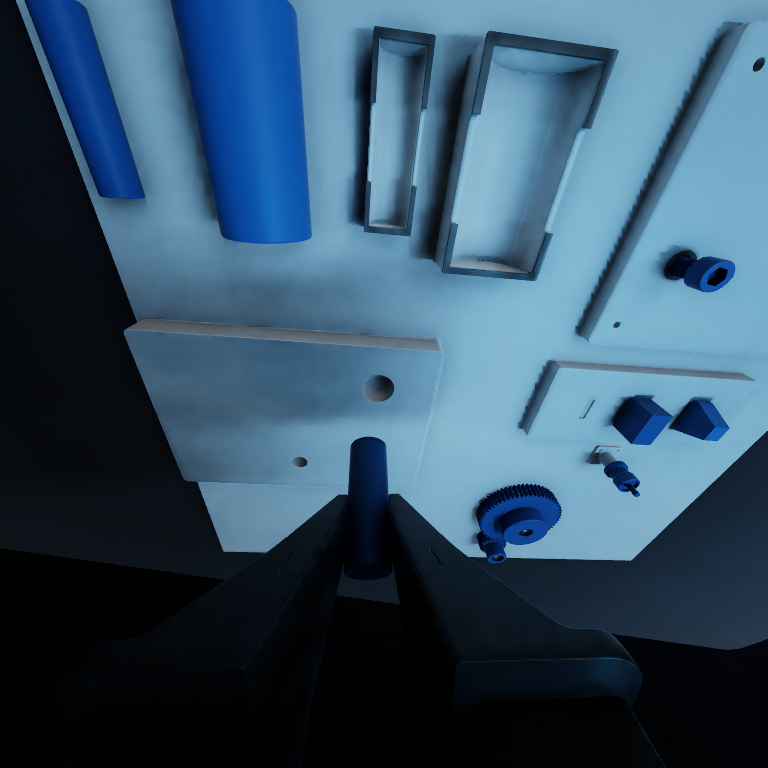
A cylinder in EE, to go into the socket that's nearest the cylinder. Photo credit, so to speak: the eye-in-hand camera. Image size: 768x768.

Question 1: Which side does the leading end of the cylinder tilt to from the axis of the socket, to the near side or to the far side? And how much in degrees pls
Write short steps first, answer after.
If it were straight, the cylinder would be seen about 45° from end-on
It's seen about 55° from end-on
Its back end leans 55 - 45 = 10° to the far side, so its leading end points to the near side
Final answer: near side, 10°
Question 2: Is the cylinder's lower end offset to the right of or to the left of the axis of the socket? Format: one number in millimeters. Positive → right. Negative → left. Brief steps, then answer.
Leading end at (368, 446), socket at (378, 389)
Gap along the axis ≈ 35.2 mm
Pushed straight in, it lands at (369, 399)
Its miss has a component of 8.4 px left
Scale that way ≈ 1.89 px/mm
Offset = 8.4 / 1.89 = 4.4 mm
Final answer: -4.4
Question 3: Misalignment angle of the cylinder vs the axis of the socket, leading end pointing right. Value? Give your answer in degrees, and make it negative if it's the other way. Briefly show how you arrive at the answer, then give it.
Leading end at (368, 446)
30 mm back along its center line: (368, 514)
If it were straight, that would be at (367, 507)
The difference has a component of 1.2 px right
At about 2.76 px/mm, that's 1.2 / 2.76 = 0.4 mm
Its back end leans asin(0.4 / 30) = 1° that way, so its leading end points left
Final answer: -1
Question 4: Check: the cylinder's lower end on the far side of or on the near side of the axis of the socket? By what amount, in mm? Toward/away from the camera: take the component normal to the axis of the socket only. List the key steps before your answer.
Leading end at (368, 446), socket at (378, 389)
Gap along the axis ≈ 35.2 mm
Pushed straight in, it lands at (369, 399)
Its miss has a component of 10.1 px to the far side
Scale that way ≈ 1.54 px/mm
Offset = 10.1 / 1.54 = 6.6 mm
Final answer: far side, 6.6 mm
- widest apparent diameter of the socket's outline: 32 px
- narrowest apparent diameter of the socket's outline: 26 px
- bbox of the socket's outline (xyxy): [361, 375, 394, 401]
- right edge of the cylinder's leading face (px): (386, 446)
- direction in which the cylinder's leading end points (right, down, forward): [-0.04, -0.69, 0.73]
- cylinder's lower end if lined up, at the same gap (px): (378, 435)
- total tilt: 10°
